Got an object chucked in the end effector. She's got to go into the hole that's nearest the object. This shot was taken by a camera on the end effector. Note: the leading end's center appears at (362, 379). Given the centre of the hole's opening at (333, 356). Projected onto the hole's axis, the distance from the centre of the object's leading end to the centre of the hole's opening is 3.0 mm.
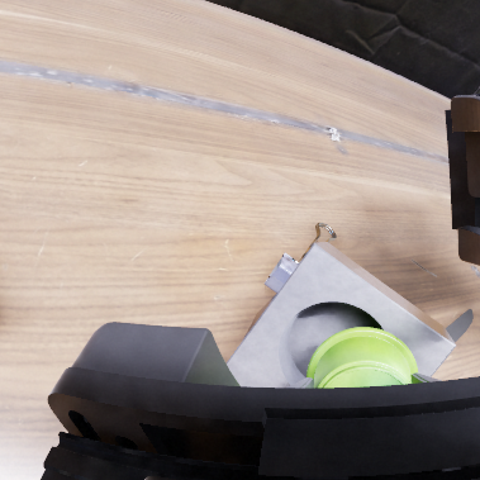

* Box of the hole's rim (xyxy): [279, 301, 391, 407]
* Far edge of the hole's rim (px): (319, 405)
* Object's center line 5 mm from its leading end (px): (362, 383)
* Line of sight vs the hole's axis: 19 deg
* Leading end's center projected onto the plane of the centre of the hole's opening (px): (362, 377)
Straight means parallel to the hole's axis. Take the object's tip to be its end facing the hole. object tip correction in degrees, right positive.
5
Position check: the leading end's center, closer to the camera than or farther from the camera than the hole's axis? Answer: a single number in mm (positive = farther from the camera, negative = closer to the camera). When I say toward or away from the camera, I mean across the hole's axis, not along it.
+5.8
